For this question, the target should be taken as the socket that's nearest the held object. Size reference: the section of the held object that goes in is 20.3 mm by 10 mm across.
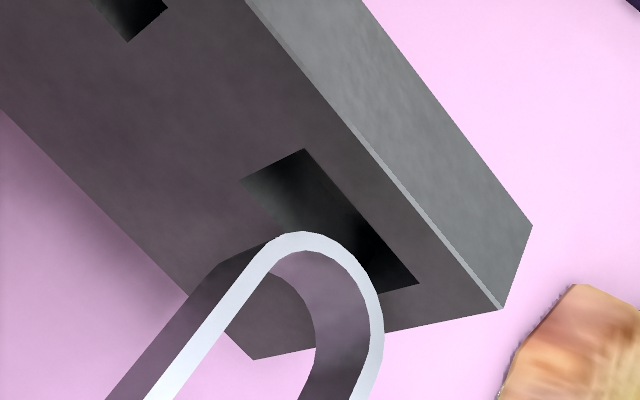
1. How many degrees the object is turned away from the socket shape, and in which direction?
2° counterclockwise
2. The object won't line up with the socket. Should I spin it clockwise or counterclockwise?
Spin it 2° clockwise.
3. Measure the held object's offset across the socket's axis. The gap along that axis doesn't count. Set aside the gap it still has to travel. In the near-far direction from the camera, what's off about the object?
It's too near the camera.
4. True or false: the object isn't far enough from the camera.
True
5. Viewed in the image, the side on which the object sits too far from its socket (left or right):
Right
